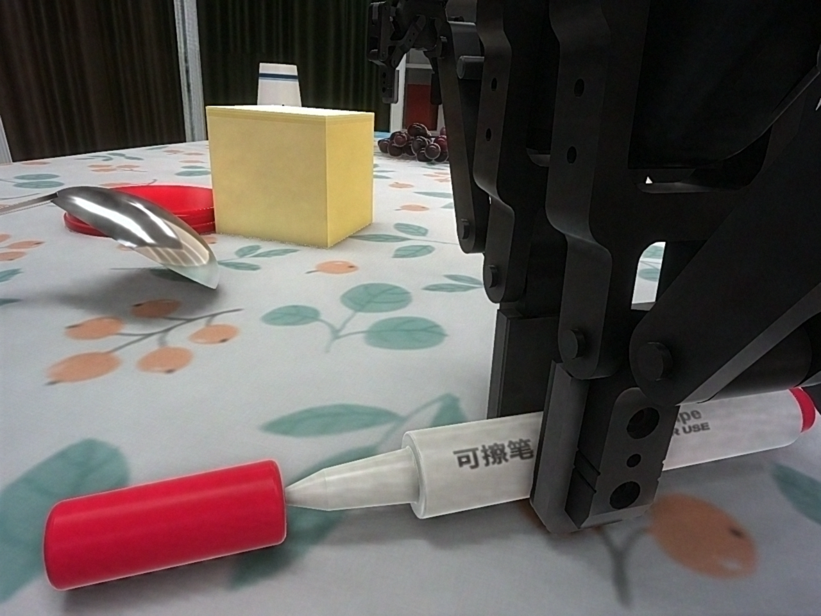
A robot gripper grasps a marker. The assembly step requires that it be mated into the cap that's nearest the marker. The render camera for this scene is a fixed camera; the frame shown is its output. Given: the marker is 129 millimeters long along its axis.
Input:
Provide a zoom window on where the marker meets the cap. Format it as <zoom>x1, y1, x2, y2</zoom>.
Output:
<zoom>240, 400, 420, 580</zoom>
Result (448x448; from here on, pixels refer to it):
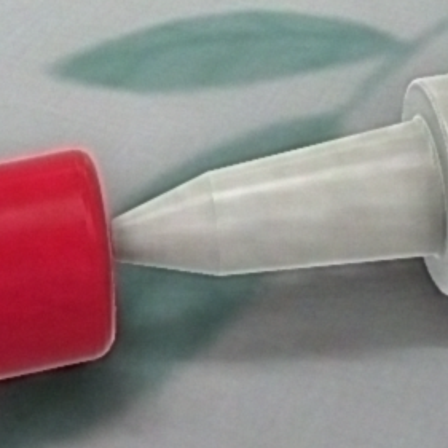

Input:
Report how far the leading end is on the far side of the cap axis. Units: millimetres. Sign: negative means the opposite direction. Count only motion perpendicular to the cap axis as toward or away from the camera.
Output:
0.2

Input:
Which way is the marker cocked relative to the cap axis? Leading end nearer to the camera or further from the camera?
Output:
further

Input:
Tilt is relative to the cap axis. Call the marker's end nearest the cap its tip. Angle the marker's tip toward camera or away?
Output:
toward

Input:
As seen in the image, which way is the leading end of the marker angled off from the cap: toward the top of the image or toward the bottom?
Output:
top
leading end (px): (110, 241)
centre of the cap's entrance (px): (101, 247)
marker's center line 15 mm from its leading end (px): (298, 208)
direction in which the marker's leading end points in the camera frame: [-0.96, 0.09, -0.26]
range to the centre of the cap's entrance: 11.4 cm

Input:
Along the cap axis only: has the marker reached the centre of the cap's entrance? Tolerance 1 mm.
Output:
yes
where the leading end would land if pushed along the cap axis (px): (101, 243)
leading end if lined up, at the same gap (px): (111, 245)
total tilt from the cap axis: 5 deg
